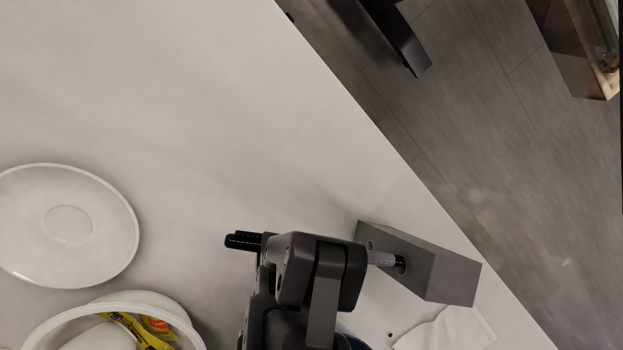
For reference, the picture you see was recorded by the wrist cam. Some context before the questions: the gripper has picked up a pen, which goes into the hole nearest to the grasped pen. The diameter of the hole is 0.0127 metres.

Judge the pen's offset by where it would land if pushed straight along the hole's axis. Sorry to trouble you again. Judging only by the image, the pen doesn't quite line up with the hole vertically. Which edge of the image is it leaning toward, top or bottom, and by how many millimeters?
Top, 4.2 mm
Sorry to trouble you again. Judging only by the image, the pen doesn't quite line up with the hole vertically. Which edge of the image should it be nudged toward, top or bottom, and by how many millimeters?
Bottom, 4.2 mm
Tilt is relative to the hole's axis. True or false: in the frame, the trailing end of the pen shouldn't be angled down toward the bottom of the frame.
True
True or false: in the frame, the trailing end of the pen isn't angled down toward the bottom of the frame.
False
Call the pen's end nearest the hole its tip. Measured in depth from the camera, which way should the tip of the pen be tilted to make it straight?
Toward the camera
